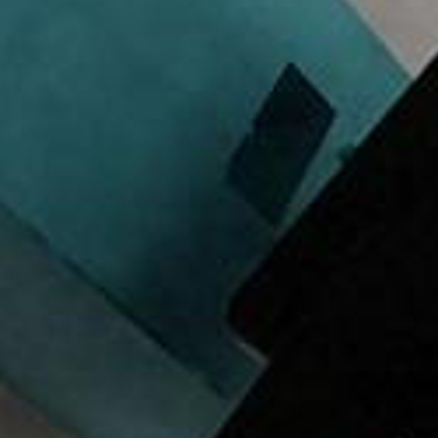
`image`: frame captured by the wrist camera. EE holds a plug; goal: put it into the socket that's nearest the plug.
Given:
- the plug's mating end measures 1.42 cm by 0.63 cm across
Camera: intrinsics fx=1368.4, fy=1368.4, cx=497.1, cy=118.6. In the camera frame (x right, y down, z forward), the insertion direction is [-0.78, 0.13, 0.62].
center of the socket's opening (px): [282, 142]
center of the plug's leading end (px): [309, 206]
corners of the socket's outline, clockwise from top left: [289, 59], [338, 113], [275, 229], [221, 175]
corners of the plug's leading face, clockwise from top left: [339, 140], [364, 171], [280, 272], [251, 243]
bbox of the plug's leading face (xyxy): [251, 140, 364, 272]
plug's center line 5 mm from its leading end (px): [337, 219]
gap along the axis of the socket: 8 mm
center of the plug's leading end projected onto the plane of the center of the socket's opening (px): [256, 213]
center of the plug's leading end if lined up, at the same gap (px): [334, 134]
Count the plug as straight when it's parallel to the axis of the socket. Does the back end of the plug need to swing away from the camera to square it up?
Yes
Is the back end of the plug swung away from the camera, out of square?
No
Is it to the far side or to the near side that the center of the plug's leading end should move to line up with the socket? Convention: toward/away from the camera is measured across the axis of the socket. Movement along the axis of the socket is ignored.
far side
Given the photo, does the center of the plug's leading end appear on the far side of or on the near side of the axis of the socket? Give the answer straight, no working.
near side
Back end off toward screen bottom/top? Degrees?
Toward screen bottom, 19°
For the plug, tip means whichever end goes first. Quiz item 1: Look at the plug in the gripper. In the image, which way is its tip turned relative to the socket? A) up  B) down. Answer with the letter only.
A
